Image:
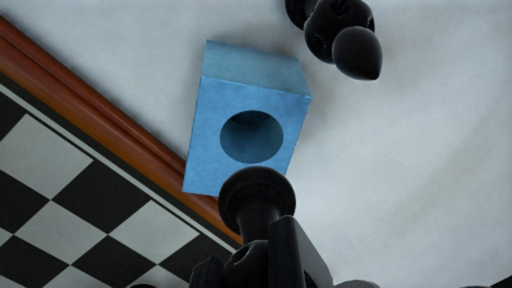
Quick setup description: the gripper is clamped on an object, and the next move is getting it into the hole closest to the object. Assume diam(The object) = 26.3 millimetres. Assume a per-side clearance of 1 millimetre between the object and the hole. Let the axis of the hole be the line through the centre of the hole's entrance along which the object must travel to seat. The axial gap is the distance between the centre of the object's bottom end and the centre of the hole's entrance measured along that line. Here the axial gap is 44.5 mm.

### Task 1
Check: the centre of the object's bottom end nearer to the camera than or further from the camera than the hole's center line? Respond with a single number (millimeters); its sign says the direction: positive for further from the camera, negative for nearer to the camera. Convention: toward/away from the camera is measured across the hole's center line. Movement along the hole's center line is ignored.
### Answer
-4.4
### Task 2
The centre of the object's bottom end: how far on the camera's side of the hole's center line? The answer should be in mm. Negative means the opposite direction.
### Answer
4.4
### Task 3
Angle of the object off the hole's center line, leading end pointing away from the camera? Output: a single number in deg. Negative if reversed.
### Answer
11
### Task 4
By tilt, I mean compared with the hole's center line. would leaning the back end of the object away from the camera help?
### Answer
yes
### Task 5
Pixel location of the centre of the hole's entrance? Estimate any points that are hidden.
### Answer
[251, 138]
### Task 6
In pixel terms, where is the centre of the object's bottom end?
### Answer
[256, 198]
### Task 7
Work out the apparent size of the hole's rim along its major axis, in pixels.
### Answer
64
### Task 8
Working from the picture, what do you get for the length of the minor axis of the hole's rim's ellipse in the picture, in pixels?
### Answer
53
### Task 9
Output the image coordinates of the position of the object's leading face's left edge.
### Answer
[218, 201]
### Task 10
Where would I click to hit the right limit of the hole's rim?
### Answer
[283, 136]
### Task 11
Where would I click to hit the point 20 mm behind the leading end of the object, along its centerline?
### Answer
[259, 233]
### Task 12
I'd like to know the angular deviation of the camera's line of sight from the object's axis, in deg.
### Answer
31
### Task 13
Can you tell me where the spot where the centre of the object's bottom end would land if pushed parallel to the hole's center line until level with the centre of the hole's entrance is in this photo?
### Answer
[251, 129]
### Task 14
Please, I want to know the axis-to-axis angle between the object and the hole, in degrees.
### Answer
11
